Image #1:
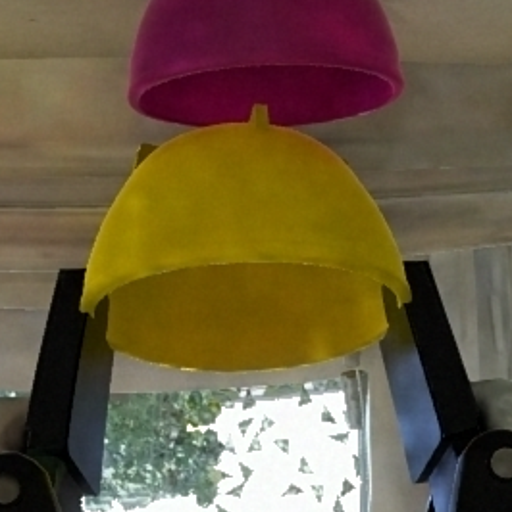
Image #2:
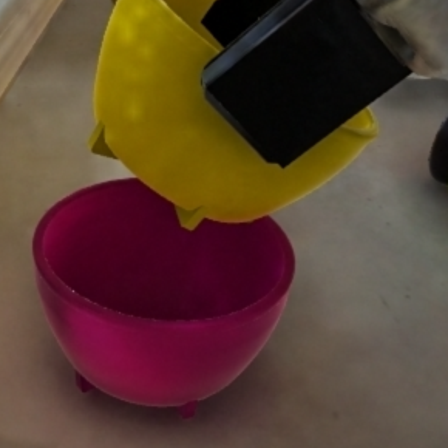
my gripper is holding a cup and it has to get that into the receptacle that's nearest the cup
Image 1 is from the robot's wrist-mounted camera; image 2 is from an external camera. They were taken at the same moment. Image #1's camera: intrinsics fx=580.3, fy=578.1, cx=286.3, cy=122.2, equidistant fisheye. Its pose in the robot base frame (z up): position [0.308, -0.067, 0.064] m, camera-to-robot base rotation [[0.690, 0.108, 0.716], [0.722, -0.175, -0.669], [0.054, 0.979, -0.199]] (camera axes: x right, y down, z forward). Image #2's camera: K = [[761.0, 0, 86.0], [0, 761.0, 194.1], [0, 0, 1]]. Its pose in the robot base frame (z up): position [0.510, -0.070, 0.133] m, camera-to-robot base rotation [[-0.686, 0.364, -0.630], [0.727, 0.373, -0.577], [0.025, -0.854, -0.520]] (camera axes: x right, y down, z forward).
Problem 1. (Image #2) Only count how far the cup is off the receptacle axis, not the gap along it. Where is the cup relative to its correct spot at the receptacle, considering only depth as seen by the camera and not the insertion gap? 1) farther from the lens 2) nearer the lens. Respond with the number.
1

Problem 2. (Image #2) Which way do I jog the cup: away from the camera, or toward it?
toward

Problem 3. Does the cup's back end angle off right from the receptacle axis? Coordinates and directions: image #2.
Yes

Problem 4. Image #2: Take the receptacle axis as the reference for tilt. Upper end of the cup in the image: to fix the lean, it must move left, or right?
left
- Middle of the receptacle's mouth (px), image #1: (266, 103)
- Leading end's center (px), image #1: (240, 173)
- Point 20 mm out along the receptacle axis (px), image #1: (270, 196)
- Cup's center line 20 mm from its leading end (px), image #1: (243, 258)
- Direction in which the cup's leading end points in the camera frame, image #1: [-0.08, -0.76, 0.64]
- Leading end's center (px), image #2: (166, 170)
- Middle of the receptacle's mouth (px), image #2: (162, 240)
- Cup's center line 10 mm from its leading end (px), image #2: (192, 135)
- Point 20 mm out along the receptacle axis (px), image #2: (170, 163)
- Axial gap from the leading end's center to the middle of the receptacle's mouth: 14.9 mm
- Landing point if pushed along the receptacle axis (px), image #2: (161, 225)
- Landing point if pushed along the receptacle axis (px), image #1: (237, 104)
